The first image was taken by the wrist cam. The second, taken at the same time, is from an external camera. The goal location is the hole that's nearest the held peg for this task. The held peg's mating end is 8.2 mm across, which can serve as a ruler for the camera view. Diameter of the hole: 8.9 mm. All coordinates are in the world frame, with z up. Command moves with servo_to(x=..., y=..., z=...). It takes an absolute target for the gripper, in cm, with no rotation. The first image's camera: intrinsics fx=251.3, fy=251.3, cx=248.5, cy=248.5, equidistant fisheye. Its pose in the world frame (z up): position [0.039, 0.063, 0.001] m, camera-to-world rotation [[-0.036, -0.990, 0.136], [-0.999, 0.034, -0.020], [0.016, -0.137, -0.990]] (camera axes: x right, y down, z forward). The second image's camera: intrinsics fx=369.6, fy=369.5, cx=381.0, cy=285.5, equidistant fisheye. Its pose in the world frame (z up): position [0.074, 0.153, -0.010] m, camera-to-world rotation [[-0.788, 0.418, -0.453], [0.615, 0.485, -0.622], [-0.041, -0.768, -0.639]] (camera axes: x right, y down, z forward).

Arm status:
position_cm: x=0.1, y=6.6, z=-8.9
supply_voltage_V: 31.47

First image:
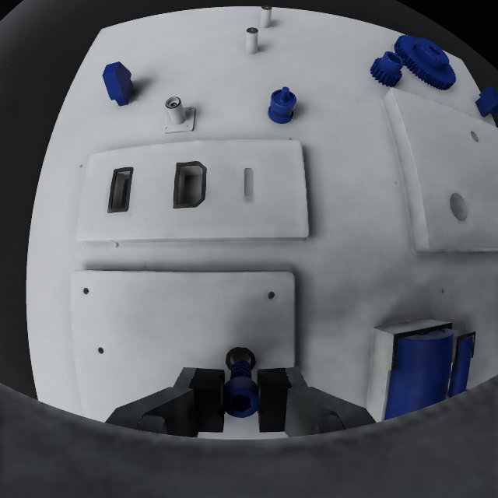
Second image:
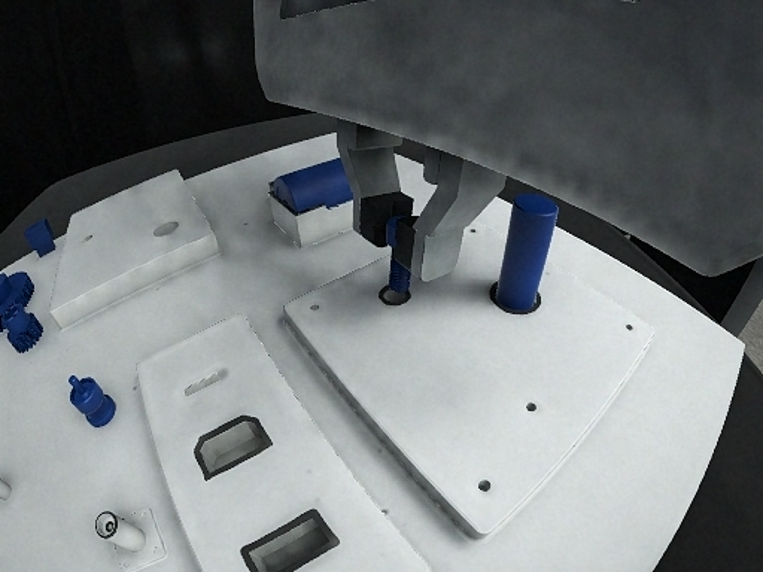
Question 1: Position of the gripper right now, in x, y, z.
x=0.1, y=6.6, z=-8.9
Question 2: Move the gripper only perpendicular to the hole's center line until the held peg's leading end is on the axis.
servo_to(x=0.3, y=6.6, z=-8.9)
